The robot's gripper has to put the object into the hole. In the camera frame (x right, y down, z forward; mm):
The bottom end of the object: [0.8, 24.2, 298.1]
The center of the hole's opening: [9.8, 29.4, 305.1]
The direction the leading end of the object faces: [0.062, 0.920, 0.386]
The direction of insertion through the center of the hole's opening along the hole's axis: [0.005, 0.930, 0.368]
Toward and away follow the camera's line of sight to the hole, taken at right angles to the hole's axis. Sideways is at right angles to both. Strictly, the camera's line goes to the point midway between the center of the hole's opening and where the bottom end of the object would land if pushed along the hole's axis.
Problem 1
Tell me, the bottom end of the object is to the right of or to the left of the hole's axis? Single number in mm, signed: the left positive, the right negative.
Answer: 8.9
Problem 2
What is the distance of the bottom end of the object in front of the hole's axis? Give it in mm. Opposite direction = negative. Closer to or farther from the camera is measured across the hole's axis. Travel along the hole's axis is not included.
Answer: 4.8
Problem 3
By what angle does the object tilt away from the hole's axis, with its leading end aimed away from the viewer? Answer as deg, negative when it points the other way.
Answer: 1
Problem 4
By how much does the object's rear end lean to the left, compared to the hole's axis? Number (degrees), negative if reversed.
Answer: 3
